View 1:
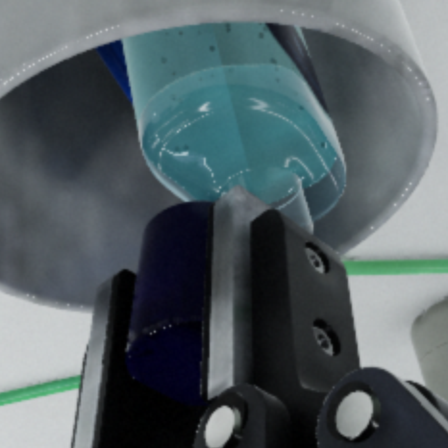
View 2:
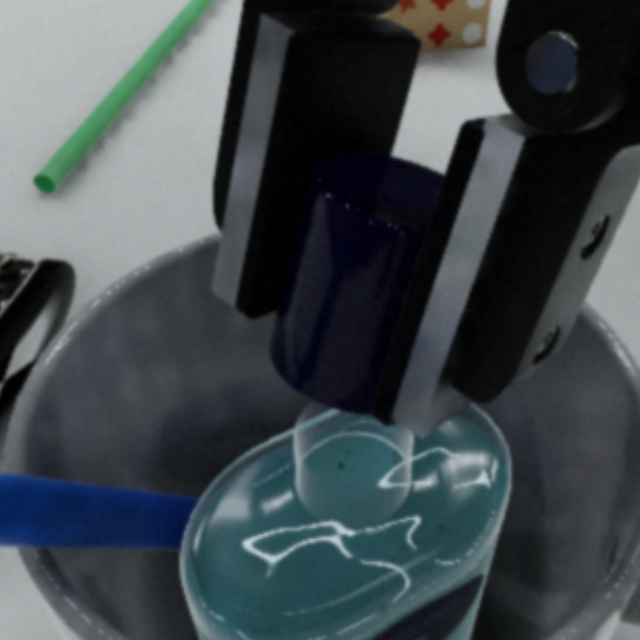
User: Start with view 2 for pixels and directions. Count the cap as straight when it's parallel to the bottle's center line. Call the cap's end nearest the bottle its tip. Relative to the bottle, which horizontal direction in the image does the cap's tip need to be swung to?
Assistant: Right
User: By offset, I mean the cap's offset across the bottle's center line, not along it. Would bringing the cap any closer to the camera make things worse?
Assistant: No
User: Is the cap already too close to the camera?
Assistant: No
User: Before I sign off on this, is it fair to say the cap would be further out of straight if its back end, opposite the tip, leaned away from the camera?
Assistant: Yes
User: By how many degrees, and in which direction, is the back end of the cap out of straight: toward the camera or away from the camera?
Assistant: 12°, away from the camera
